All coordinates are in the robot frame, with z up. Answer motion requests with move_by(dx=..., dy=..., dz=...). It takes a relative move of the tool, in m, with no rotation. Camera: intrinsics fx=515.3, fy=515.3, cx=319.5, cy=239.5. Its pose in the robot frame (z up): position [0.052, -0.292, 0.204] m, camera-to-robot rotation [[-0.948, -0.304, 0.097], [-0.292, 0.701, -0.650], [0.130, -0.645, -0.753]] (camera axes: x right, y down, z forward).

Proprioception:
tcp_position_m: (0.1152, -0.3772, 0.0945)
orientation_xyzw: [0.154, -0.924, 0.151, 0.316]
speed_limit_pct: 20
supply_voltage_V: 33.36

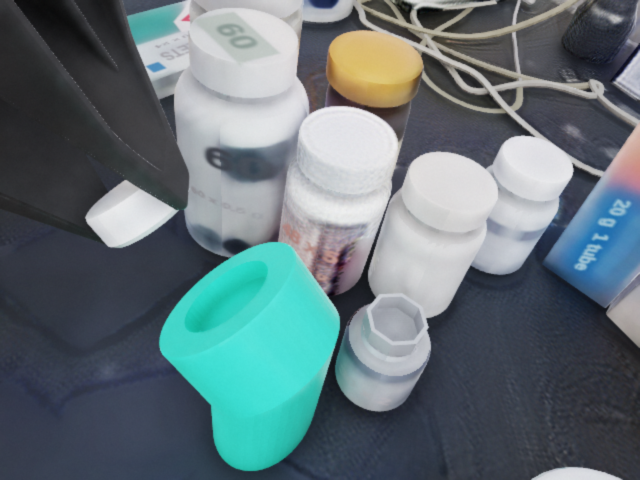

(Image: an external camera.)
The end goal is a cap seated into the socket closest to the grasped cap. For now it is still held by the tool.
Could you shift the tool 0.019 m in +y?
move_by(dx=0.0000, dy=0.0190, dz=0.0000)
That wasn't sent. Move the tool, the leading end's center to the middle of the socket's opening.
move_by(dx=-0.0238, dy=0.0040, dz=-0.0184)
